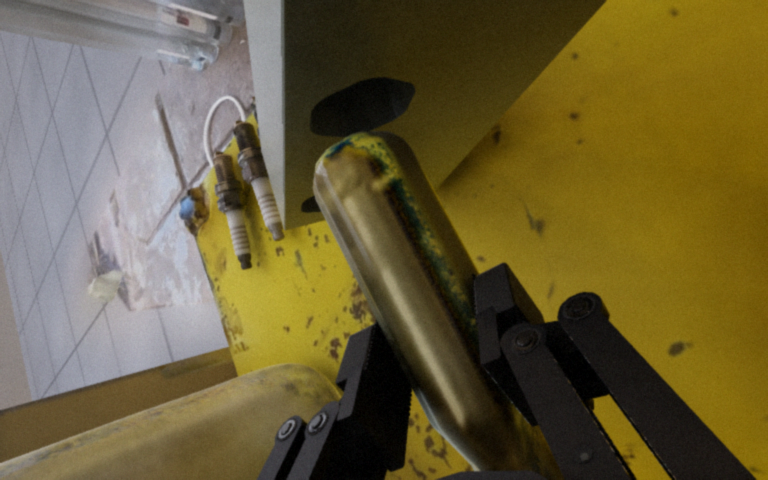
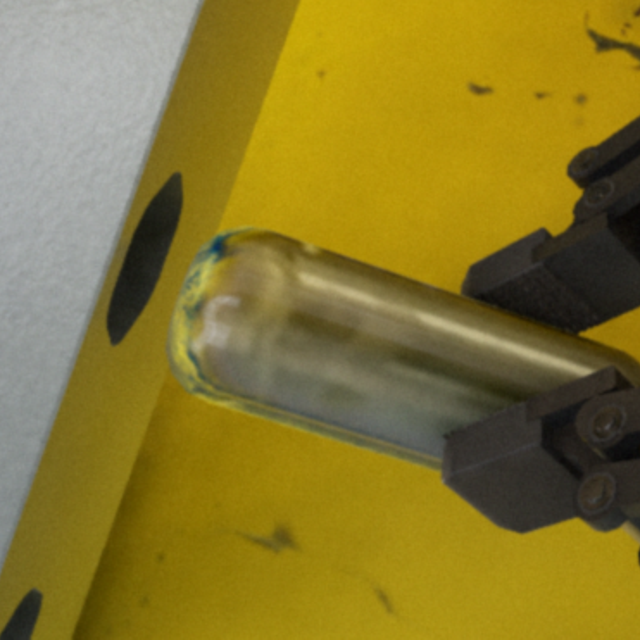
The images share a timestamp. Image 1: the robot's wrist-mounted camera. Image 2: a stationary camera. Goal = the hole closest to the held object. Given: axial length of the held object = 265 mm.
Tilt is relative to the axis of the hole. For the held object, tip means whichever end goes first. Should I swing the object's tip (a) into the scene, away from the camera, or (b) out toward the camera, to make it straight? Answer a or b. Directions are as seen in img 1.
a
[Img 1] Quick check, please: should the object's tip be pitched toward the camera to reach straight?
No
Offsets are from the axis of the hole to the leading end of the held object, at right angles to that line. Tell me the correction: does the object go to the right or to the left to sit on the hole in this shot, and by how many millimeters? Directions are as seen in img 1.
To the right, 6.5 millimeters
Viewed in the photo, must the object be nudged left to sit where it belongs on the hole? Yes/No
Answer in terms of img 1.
No
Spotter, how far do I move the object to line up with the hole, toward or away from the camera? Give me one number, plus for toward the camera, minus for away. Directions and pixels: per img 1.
+0.9 mm
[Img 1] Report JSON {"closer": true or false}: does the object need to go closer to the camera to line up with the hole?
{"closer": true}
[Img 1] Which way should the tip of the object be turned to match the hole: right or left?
Right
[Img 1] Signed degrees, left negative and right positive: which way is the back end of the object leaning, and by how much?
+9°
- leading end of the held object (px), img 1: (347, 146)
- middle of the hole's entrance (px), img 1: (362, 110)
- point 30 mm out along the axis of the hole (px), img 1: (397, 216)
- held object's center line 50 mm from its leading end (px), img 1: (437, 318)
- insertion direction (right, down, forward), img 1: [-0.31, -0.94, 0.17]
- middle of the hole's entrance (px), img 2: (147, 258)
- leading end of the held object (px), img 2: (179, 295)
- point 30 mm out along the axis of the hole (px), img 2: (324, 323)
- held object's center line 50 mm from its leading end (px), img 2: (479, 392)
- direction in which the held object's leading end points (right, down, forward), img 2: [-0.93, -0.32, -0.17]
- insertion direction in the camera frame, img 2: [-0.94, -0.34, -0.01]
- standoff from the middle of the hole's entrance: 7.8 mm
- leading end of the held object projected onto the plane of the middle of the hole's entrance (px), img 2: (130, 278)
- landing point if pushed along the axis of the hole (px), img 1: (339, 119)
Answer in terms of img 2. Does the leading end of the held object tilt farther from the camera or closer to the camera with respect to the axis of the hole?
closer
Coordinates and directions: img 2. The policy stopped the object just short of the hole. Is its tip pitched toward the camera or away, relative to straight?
Its tip is pitched toward the camera.
